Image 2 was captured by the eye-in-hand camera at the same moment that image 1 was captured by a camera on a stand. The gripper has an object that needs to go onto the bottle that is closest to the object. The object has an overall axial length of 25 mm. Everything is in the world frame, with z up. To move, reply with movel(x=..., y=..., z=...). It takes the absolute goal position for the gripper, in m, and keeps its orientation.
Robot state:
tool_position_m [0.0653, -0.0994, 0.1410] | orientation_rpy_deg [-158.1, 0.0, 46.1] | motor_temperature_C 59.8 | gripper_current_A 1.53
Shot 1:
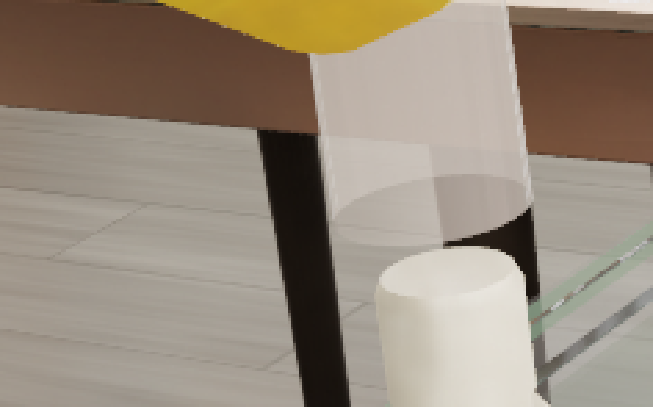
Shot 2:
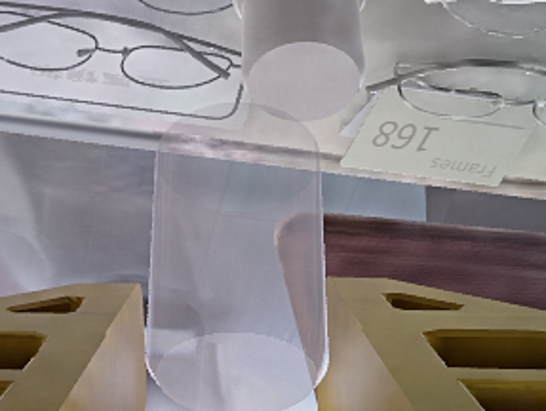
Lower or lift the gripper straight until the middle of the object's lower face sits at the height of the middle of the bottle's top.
movel(x=0.0653, y=-0.0994, z=0.1328)

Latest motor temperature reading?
59.8 C
